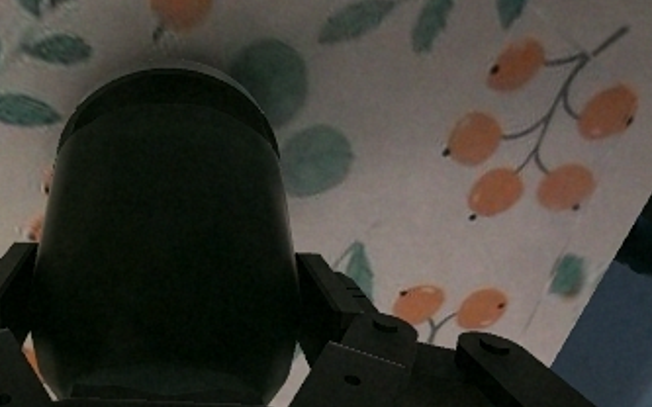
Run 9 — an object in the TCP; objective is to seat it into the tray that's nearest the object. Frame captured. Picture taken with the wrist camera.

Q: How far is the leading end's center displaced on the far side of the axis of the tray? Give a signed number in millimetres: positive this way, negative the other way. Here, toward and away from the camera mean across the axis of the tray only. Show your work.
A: Leading end at (166, 193), tray at (167, 176)
Gap along the axis ≈ 19.5 mm
Pushed straight in, it lands at (167, 165)
Its miss has a component of 10.6 px closer to the camera
Scale that way ≈ 2.36 px/mm
Offset = 10.6 / 2.36 = 4.5 mm
Final answer: -4.5

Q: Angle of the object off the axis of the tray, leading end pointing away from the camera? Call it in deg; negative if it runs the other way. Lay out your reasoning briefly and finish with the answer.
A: If it were straight, the object would be seen about 32° from end-on
It's seen about 47° from end-on
Its rear end leans 47 - 32 = 15° farther from the camera, so its leading end points closer to the camera
Final answer: -15

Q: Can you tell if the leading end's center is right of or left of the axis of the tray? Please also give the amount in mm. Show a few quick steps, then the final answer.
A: Leading end at (166, 193), tray at (167, 176)
Gap along the axis ≈ 19.5 mm
Pushed straight in, it lands at (167, 165)
Its miss has a component of 0.2 px left
Scale that way ≈ 2.69 px/mm
Offset = 0.2 / 2.69 = 0.1 mm
Final answer: 0.1 mm left

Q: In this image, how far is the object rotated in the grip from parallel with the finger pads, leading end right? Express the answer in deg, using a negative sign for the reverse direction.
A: 0

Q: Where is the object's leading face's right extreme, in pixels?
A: (282, 195)

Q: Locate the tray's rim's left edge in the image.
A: (60, 175)

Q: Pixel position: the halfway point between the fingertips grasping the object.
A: (165, 276)

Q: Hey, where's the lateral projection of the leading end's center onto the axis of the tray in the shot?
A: (167, 204)

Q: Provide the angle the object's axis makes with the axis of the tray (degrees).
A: 16
